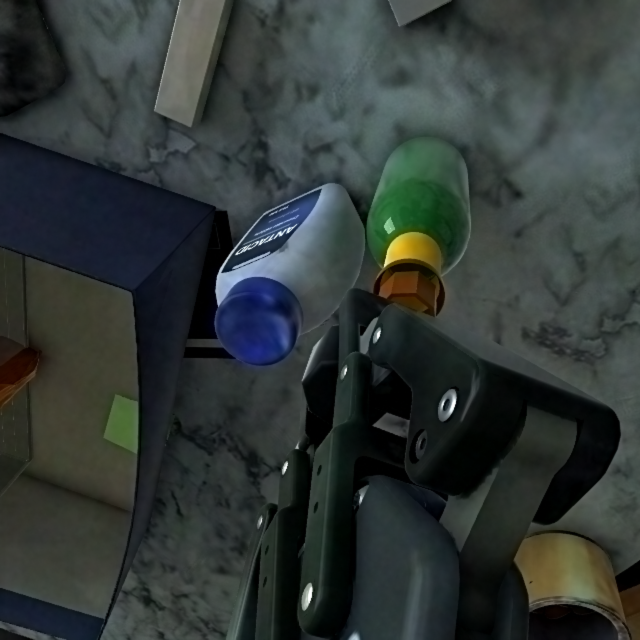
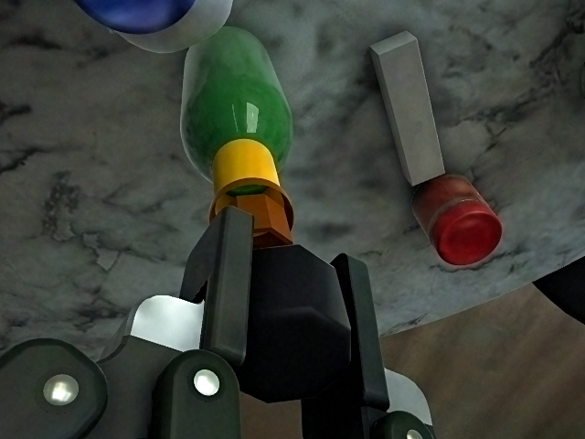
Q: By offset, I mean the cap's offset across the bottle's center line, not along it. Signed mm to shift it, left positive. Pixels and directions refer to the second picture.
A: 4 mm
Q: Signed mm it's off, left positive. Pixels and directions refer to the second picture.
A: -4 mm
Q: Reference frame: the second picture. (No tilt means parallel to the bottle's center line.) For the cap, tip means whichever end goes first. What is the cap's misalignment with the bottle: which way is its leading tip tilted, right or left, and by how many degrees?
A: Right, 3 degrees
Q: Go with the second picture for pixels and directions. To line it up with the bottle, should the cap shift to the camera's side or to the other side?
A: the other side
